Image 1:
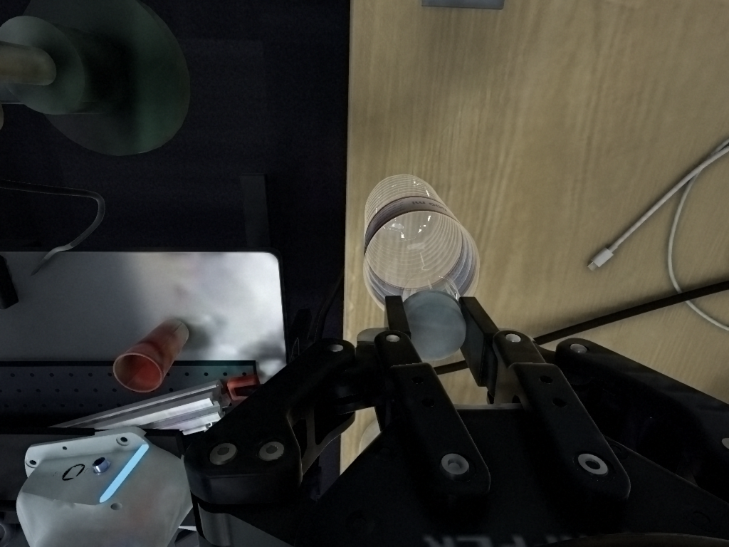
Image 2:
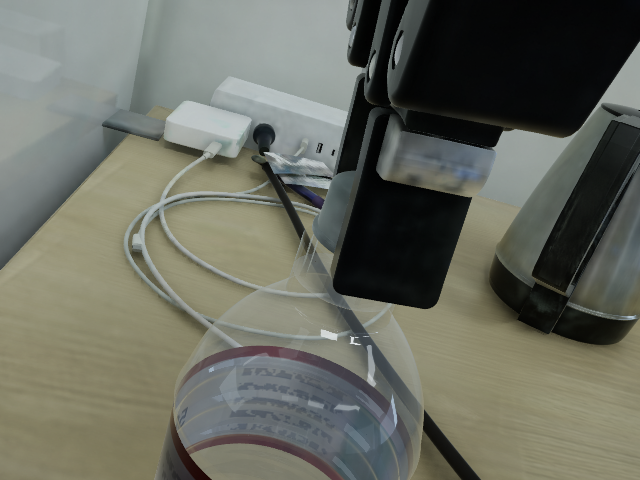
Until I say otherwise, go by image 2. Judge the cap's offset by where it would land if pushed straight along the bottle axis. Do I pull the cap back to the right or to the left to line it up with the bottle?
left
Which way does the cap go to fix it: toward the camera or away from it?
Away from the camera, 2 mm.
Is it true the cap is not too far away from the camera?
Yes
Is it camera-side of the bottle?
Yes.
